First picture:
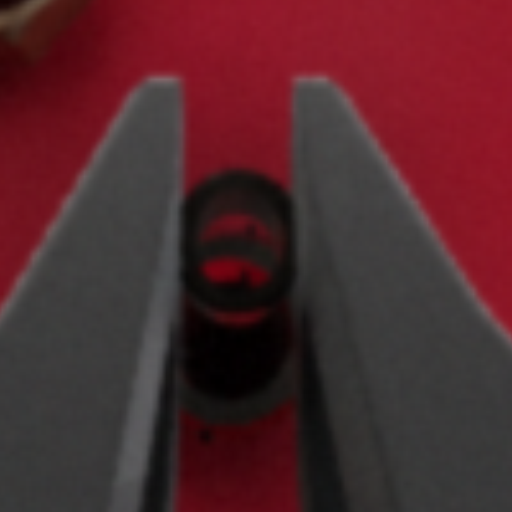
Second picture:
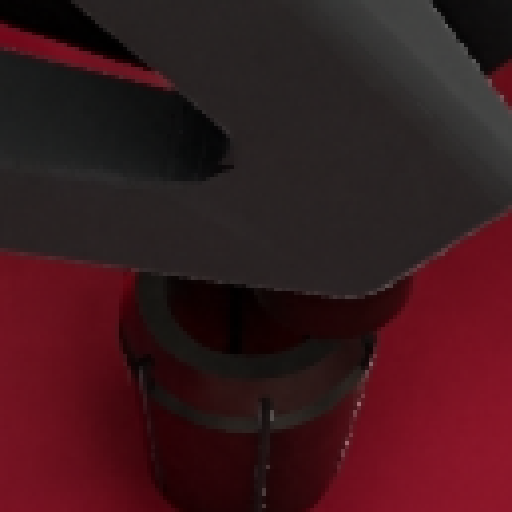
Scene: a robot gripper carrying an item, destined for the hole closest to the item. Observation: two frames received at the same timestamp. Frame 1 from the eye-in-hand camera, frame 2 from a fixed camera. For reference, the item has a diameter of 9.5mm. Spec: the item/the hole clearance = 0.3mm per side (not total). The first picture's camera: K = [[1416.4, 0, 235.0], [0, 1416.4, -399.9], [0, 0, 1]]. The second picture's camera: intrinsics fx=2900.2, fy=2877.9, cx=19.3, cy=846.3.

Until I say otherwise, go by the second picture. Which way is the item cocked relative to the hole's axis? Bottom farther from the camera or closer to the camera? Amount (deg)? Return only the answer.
1 degree farther

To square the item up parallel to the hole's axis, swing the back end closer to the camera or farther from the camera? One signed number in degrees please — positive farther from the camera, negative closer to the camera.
1

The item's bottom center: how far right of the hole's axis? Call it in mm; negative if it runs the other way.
5

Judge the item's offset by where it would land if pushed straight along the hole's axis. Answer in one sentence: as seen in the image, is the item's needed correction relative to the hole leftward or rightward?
Its needed correction is leftward.

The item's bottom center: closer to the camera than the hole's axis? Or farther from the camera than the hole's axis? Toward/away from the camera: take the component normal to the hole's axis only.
closer

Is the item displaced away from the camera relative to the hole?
No

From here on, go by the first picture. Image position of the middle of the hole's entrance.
(229, 328)

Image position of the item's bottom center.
(236, 258)

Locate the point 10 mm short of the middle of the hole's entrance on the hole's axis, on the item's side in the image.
(226, 319)

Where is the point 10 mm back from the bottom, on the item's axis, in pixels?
(238, 245)

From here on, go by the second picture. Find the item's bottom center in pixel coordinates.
(332, 275)

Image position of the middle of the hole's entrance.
(249, 285)

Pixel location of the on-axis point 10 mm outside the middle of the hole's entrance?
(254, 178)

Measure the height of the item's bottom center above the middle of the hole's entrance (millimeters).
3

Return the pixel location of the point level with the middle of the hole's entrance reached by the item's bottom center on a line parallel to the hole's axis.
(330, 305)

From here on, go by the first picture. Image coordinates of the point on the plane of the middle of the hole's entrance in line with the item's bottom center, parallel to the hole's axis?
(237, 262)
